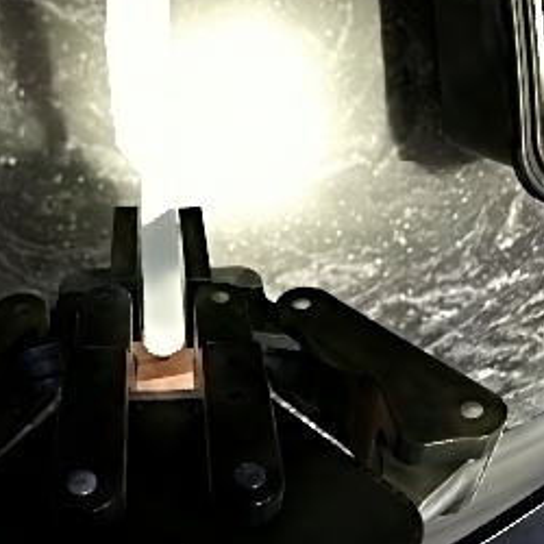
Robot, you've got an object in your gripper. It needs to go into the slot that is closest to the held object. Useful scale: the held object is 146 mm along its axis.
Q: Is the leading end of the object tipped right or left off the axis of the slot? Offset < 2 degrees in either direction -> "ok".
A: ok
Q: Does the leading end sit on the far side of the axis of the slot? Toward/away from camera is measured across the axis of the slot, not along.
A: No
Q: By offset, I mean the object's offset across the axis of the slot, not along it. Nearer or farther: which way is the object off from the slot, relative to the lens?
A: Nearer
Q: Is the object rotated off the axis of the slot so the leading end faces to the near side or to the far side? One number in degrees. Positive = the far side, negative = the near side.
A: 0
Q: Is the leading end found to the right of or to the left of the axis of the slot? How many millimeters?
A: Right, 6 mm
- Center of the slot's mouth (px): (149, 361)
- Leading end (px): (166, 353)
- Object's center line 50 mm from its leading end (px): (156, 228)
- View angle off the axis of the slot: 45 degrees
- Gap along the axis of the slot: 6 mm
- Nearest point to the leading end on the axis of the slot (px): (148, 347)
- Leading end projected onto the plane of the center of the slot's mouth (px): (167, 367)
